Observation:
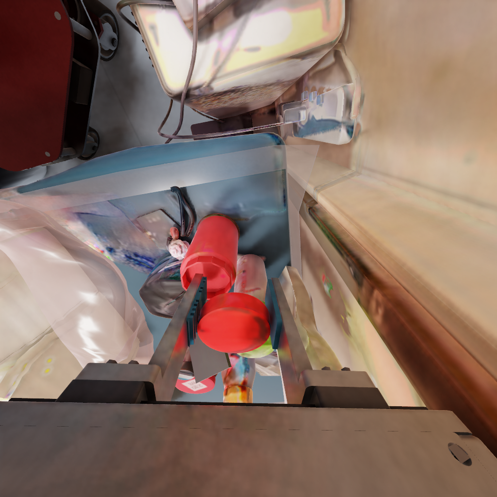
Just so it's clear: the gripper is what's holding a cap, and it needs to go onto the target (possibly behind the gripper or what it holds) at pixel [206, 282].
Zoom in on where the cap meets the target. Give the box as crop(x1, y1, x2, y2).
crop(110, 220, 290, 400)
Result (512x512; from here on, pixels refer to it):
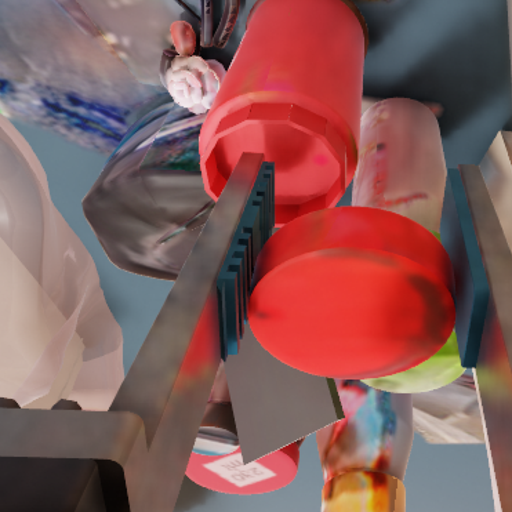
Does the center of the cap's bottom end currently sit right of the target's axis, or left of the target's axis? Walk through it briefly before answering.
Leading end at (354, 276), target at (274, 177)
Gap along the axis ≈ 31.0 mm
Pushed straight on, it lands at (358, 187)
Its miss has a component of 85.3 px right
Scale that way ≈ 3.51 px/mm
Offset = 85.3 / 3.51 = 24.3 mm
=> Right
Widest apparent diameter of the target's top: 147 px
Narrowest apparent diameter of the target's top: 108 px
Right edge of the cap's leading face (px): (450, 287)
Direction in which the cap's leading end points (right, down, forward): [-0.01, -0.51, 0.86]
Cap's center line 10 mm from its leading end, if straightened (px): (353, 313)
